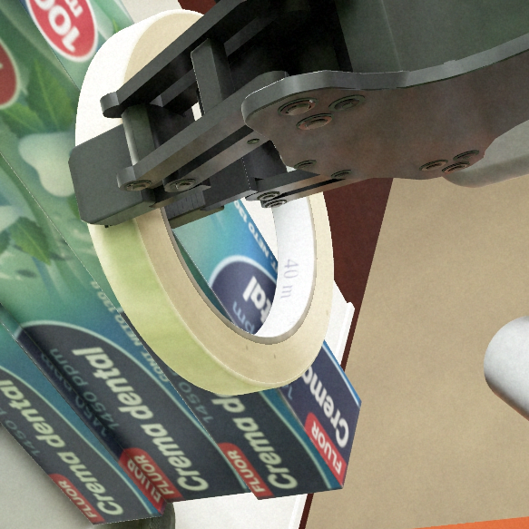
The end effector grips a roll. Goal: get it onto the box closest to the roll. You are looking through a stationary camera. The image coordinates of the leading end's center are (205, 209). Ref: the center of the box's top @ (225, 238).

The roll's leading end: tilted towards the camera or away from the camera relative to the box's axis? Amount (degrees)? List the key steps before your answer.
Leading end at (205, 209)
10 mm back along its center line: (235, 200)
If it were straight, that would be at (235, 200)
The difference has a component of 0.3 px towards the camera
At about 1.72 px/mm, that's 0.3 / 1.72 = 0.2 mm
Its rear end leans asin(0.2 / 10) = 1° that way, so its leading end points away from the camera
So: away, 1°

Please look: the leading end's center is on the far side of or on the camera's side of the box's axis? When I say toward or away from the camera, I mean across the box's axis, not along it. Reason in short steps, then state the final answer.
Leading end at (205, 209), box at (225, 238)
Gap along the axis ≈ 1.3 mm
Pushed straight on, it lands at (201, 210)
Its miss has a component of 14.8 px towards the camera
Scale that way ≈ 1.75 px/mm
Offset = 14.8 / 1.75 = 8.5 mm
So: camera's side

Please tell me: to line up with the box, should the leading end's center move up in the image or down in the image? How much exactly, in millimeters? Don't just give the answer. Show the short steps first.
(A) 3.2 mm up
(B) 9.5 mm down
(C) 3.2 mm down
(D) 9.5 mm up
Leading end at (205, 209), box at (225, 238)
Gap along the axis ≈ 1.3 mm
Pushed straight on, it lands at (201, 210)
Its miss has a component of 33.5 px up in the image
Scale that way ≈ 3.52 px/mm
Offset = 33.5 / 3.52 = 9.5 mm
So: B

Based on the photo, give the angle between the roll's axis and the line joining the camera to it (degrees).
59°

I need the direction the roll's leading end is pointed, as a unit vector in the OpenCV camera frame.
[-0.86, 0.22, 0.46]
